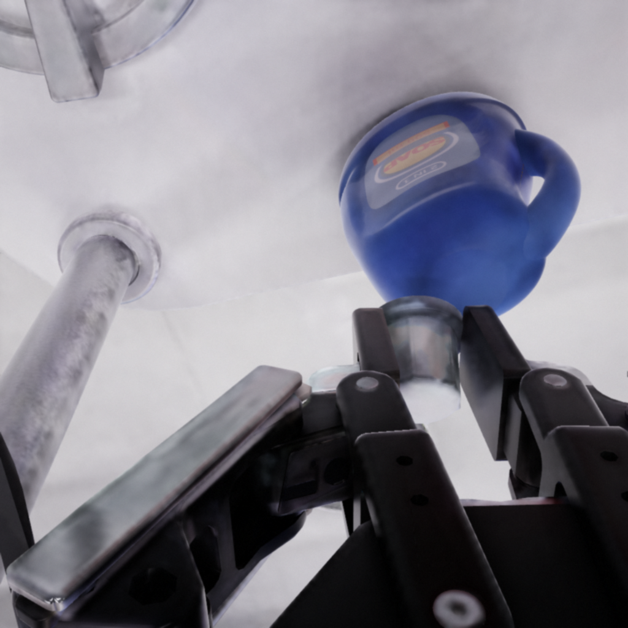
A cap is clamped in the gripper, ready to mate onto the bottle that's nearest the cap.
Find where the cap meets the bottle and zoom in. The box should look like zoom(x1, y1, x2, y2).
zoom(190, 150, 570, 530)
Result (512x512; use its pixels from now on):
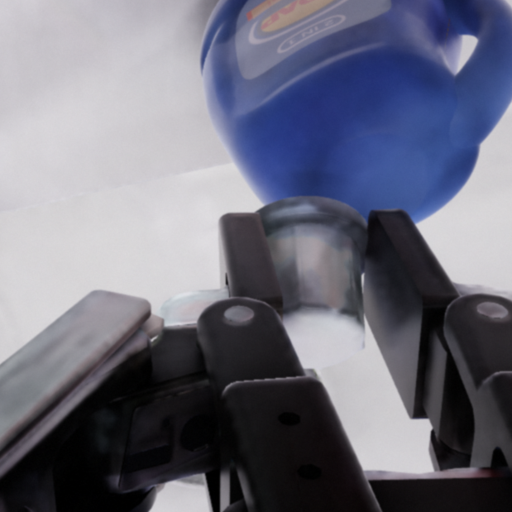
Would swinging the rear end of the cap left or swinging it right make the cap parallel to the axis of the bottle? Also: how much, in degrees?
7° right
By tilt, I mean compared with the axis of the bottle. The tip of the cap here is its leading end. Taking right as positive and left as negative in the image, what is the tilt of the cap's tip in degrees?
7°
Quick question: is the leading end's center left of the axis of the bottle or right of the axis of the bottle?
Left
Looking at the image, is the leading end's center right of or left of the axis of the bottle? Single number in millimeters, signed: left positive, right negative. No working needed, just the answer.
17
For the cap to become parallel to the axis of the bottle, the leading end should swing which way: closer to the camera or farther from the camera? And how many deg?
14° farther
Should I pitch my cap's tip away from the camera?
Yes.
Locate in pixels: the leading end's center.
(302, 240)
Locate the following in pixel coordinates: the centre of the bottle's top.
(376, 183)
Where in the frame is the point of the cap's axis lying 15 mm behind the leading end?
(308, 301)
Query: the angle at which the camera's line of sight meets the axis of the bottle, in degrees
32
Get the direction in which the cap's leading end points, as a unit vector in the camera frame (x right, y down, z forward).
[0.04, -0.74, 0.67]
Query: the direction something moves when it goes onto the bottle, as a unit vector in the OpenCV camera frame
[0.00, -0.53, 0.85]
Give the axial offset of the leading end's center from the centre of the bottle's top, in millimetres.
13
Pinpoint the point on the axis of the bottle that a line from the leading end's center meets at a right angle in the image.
(389, 217)
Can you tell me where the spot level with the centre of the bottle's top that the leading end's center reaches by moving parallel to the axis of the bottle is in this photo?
(295, 206)
